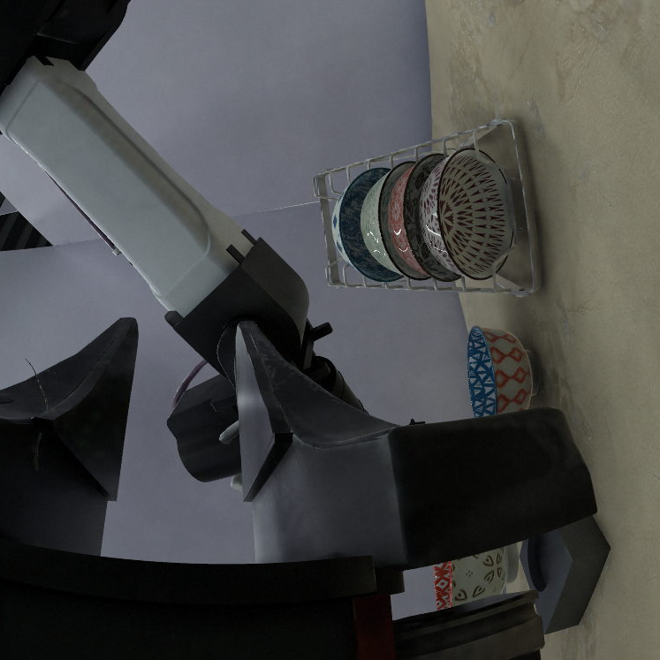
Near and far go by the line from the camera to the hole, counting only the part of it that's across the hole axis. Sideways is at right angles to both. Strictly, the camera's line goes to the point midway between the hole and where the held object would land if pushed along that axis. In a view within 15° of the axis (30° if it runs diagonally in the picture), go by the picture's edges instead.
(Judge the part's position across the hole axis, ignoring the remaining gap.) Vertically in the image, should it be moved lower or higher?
Lower
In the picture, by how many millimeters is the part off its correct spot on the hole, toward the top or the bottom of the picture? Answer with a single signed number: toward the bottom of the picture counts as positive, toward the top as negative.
-10 mm
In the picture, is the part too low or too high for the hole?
It's too high in the picture.
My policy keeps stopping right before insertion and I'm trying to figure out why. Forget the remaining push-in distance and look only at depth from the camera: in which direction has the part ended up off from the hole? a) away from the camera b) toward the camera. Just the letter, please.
b
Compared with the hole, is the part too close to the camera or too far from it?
Too close
